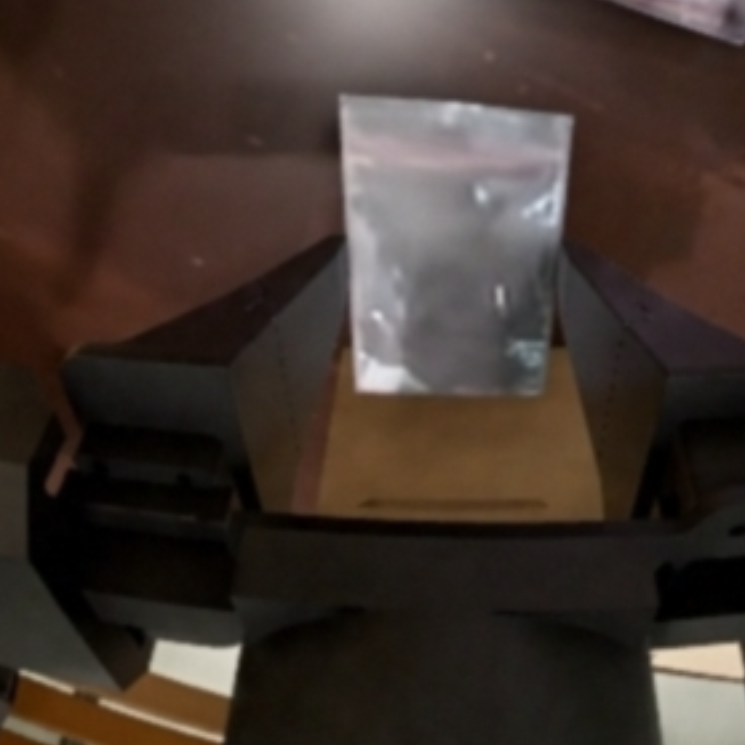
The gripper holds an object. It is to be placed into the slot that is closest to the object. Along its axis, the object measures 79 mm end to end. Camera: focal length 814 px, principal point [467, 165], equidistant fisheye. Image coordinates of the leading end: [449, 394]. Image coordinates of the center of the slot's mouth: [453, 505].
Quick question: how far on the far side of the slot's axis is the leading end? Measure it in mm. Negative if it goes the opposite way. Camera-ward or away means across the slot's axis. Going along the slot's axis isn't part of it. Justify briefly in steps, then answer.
Leading end at [449, 394], slot at [453, 505]
Gap along the axis ≈ 26.0 mm
Pushed straight in, it lands at [451, 457]
Its miss has a component of 48.1 px to the far side
Scale that way ≈ 2.94 px/mm
Offset = 48.1 / 2.94 = 16.4 mm
=> 16.4
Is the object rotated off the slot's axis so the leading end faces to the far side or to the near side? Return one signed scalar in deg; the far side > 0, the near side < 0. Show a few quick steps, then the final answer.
If it were straight, the object would be seen about 42° from end-on
It's seen about 50° from end-on
Its rear end leans 50 - 42 = 8° to the far side, so its leading end points to the near side
=> -8
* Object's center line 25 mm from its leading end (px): [449, 313]
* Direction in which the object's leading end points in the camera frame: [-0.01, 0.92, 0.40]
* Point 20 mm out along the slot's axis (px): [451, 459]
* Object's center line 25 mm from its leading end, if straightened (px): [447, 323]
